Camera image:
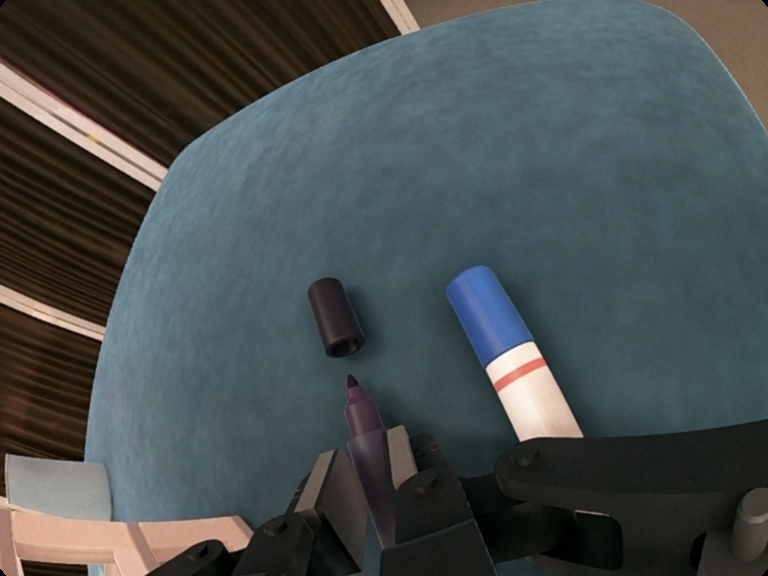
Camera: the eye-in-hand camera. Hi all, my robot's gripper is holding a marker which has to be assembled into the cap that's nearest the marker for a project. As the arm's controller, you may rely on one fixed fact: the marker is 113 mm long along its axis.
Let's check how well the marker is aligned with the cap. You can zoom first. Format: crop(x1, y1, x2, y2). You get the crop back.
crop(270, 300, 430, 460)
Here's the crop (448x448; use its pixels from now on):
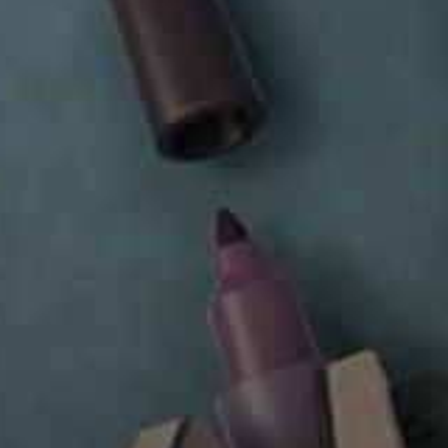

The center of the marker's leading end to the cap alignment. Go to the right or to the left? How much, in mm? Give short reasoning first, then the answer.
Leading end at (222, 209), cap at (212, 132)
Gap along the axis ≈ 13.4 mm
Pushed straight in, it lands at (192, 128)
Its miss has a component of 17.2 px to the left
Scale that way ≈ 6.86 px/mm
Offset = 17.2 / 6.86 = 2.5 mm
Final answer: Right, 2.5 mm

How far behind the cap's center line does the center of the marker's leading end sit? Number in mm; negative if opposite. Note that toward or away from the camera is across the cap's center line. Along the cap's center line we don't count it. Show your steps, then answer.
Leading end at (222, 209), cap at (212, 132)
Gap along the axis ≈ 13.4 mm
Pushed straight in, it lands at (192, 128)
Its miss has a component of 10.6 px toward the viewer
Scale that way ≈ 3.1 px/mm
Offset = 10.6 / 3.1 = 3.4 mm
Final answer: -3.4

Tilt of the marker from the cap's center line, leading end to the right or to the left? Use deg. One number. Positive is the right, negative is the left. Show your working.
Leading end at (222, 209)
30 mm back along its center line: (289, 415)
If it were straight, that would be at (302, 412)
The difference has a component of 13.2 px to the left
At about 7.99 px/mm, that's 13.2 / 7.99 = 1.7 mm
Its rear end leans asin(1.7 / 30) = 3° that way, so its leading end points to the right
Final answer: 3
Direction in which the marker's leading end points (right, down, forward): [-0.32, -0.74, 0.59]
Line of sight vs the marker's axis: 66 deg
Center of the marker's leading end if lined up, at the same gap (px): (242, 212)
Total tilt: 4 deg
